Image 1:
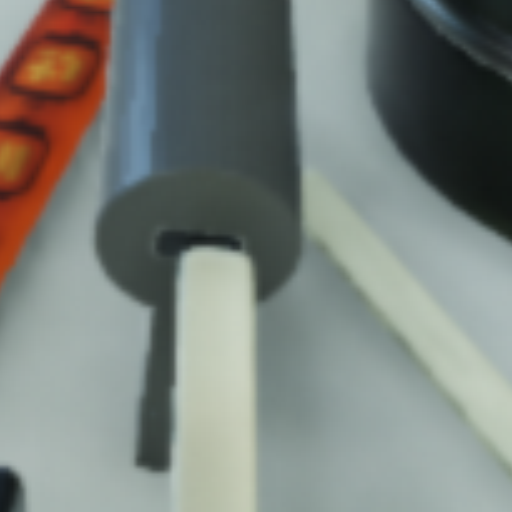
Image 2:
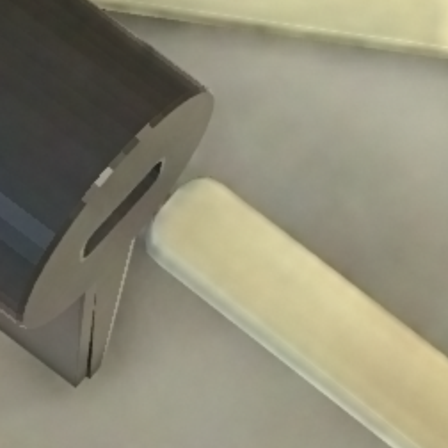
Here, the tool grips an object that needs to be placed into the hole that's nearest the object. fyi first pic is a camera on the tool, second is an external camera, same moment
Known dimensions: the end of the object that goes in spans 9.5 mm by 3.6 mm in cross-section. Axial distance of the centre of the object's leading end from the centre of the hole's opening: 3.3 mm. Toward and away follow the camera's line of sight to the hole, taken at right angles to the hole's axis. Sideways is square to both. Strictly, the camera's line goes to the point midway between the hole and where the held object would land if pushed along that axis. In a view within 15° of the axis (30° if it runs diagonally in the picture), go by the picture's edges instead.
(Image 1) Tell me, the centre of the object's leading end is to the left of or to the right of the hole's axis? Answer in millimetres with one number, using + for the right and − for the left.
2

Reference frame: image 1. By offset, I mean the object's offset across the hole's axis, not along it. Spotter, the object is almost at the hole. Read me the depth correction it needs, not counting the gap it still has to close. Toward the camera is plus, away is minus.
-2 mm

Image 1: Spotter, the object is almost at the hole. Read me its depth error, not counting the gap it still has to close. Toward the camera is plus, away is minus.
+2 mm

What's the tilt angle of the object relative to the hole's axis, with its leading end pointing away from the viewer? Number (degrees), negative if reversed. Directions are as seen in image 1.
-6

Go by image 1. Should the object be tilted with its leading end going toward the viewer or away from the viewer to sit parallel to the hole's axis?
Away
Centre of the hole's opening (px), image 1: (198, 246)
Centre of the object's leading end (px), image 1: (215, 253)
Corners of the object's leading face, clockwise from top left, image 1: (183, 241), (252, 248), (247, 265), (179, 258)
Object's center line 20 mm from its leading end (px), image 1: (215, 386)
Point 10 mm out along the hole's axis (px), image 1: (197, 304)
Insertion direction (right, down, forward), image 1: [0.04, -0.65, 0.76]
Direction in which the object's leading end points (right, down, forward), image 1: [0.03, -0.72, 0.69]
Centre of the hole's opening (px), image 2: (123, 209)
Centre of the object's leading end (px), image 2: (166, 203)
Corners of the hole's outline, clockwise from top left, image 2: (163, 156), (158, 178), (82, 262), (85, 241)
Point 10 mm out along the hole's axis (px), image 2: (206, 271)
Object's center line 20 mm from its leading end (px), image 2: (334, 334)
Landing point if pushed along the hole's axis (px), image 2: (138, 183)
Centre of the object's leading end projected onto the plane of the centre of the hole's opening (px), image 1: (216, 234)

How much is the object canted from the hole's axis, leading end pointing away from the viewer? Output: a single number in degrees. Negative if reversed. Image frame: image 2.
-6

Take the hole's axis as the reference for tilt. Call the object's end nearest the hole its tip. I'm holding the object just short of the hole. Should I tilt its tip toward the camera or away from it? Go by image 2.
Away from the camera.
